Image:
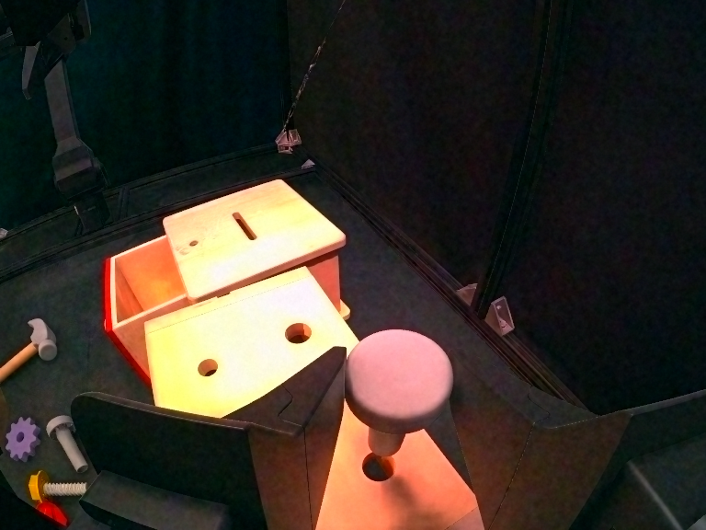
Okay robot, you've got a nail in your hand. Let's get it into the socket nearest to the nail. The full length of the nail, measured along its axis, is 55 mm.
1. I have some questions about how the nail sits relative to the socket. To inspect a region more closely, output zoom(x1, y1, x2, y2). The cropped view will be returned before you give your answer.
zoom(300, 350, 460, 510)
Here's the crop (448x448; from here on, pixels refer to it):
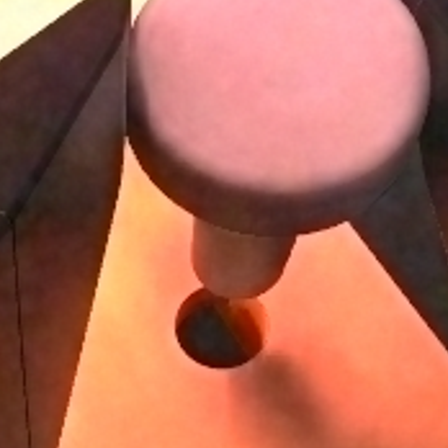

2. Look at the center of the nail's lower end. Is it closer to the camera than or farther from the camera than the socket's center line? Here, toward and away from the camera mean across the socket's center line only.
Farther

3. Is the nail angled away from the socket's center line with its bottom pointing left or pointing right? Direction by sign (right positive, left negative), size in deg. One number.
0
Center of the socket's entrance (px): [221, 325]
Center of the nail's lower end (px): [238, 257]
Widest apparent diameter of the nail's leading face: 95 px
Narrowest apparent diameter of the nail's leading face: 84 px
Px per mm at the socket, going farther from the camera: 5.4
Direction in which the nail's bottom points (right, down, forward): [-0.01, 0.78, 0.63]
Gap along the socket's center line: 25.7 mm
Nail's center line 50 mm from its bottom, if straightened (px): [272, 88]
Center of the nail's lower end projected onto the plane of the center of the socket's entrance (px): [226, 310]
